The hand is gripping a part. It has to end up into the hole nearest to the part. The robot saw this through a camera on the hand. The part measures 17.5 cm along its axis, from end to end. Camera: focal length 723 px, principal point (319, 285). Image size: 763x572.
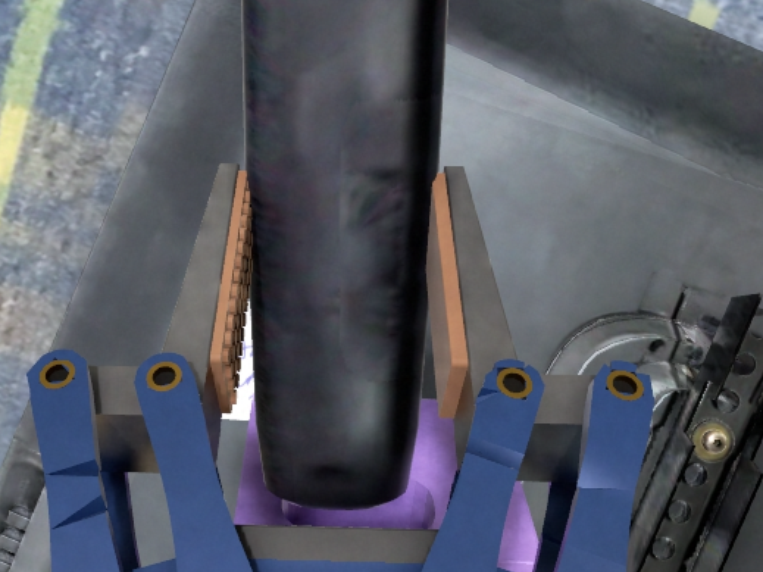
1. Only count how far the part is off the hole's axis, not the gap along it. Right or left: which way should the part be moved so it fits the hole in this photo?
right

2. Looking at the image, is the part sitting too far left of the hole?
Yes

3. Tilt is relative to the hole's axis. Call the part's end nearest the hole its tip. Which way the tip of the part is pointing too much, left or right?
It points too much to the right.

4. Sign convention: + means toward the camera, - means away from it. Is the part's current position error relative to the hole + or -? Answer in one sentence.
The error is +.

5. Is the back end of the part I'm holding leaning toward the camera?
No.

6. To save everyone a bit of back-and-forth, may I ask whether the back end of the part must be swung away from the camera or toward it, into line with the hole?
Toward

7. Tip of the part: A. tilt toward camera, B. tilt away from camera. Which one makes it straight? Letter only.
B
